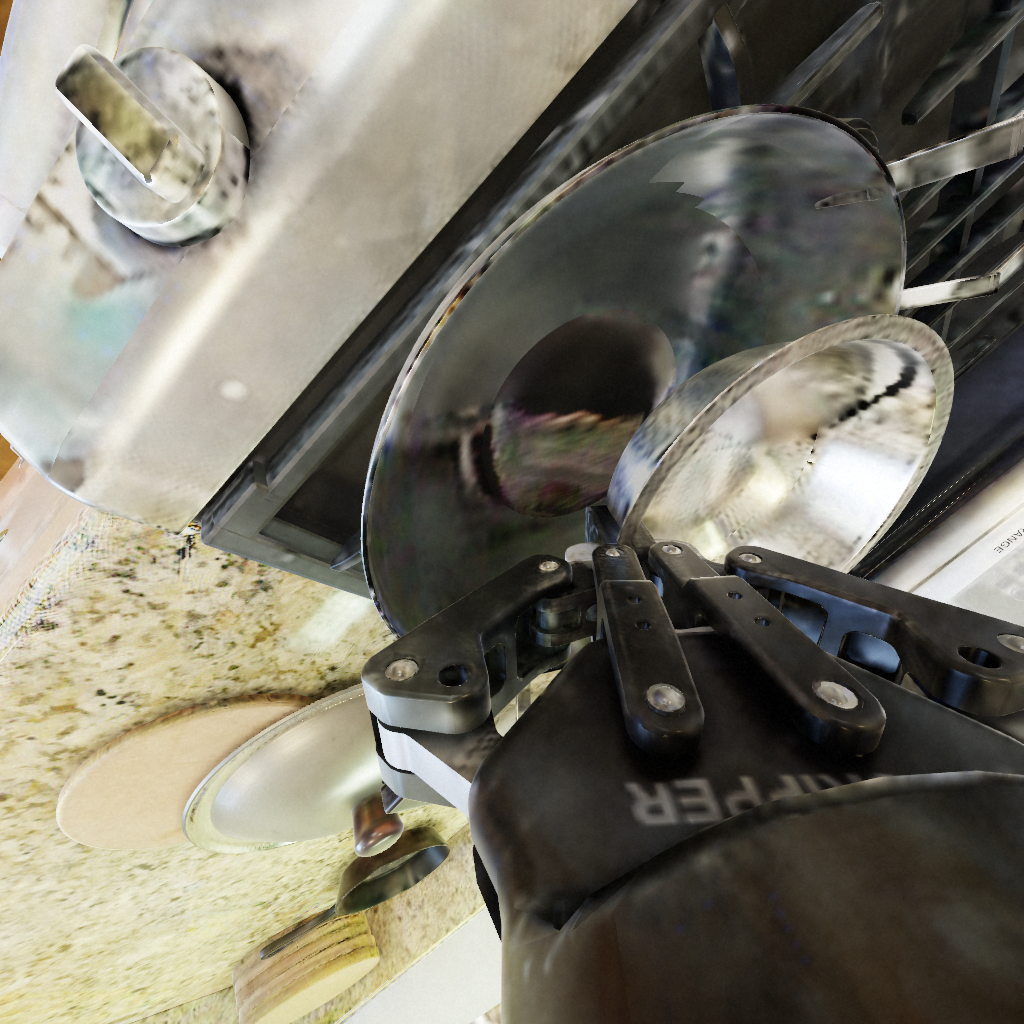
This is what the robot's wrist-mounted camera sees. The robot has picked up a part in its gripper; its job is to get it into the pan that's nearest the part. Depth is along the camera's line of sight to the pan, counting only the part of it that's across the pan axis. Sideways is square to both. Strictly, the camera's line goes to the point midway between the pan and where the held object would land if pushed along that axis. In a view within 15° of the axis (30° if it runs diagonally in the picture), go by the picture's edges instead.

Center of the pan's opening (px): [655, 492]
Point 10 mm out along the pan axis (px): [670, 504]
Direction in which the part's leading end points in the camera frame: [-0.34, -0.55, 0.77]
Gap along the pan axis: 0.0055 m
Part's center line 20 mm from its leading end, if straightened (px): [726, 486]
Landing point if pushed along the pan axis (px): [682, 454]

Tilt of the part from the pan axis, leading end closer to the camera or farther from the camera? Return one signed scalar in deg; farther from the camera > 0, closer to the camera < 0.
9
